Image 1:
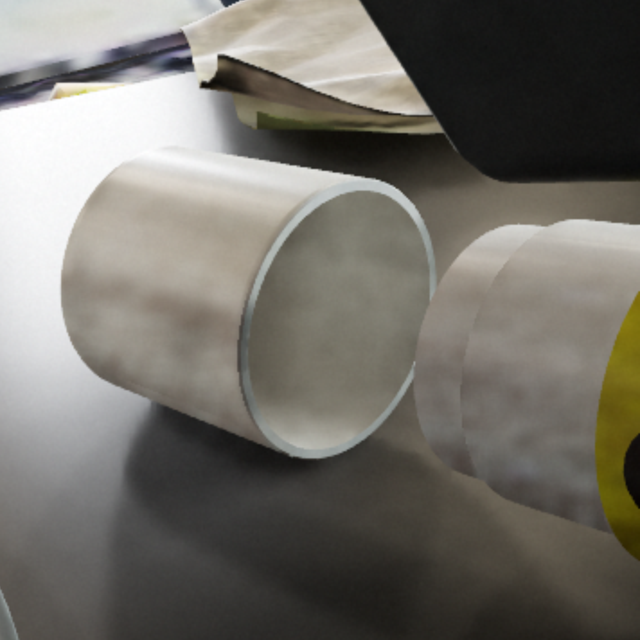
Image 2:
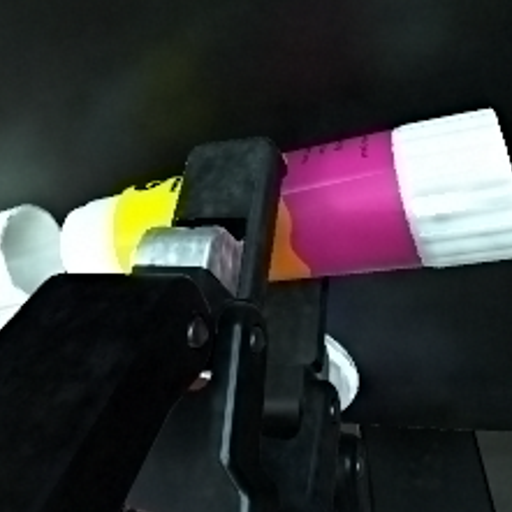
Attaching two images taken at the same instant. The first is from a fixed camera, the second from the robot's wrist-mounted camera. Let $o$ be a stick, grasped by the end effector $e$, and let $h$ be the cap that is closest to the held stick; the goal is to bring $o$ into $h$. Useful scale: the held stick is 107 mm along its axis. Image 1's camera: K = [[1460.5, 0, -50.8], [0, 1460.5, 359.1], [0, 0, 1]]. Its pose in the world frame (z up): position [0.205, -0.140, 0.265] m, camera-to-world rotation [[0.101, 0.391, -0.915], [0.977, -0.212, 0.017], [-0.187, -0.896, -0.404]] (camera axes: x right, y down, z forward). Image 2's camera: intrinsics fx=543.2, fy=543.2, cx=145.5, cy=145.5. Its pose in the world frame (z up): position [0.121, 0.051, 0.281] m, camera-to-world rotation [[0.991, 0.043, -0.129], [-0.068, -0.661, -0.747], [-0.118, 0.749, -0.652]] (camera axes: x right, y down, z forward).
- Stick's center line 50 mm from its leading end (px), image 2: x=242, y=222
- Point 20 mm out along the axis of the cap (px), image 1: x=507, y=369
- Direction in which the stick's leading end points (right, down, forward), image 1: [-0.53, -0.19, 0.83]
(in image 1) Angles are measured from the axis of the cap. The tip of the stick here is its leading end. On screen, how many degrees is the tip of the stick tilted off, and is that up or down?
3°, down
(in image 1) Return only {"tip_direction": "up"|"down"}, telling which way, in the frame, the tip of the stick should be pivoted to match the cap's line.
{"tip_direction": "up"}
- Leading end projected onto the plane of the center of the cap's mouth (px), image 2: x=37, y=260
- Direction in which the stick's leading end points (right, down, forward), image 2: [-0.83, 0.22, 0.51]
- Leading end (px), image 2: x=86, y=247
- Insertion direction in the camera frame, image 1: [-0.56, -0.24, 0.79]
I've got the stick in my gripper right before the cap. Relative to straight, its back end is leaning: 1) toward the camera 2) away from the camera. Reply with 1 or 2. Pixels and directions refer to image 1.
1
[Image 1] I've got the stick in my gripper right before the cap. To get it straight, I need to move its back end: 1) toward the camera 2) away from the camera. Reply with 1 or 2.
2
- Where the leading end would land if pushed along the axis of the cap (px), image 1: x=333, y=306
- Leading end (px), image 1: x=496, y=351
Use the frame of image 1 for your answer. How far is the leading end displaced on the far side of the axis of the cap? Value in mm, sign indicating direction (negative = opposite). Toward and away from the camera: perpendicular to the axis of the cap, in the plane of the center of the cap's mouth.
-2.3
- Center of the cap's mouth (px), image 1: x=343, y=322
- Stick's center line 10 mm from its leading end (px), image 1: x=592, y=371
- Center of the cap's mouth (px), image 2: x=36, y=251
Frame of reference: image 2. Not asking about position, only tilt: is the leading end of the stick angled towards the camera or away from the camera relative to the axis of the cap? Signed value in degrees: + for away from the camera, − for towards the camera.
1
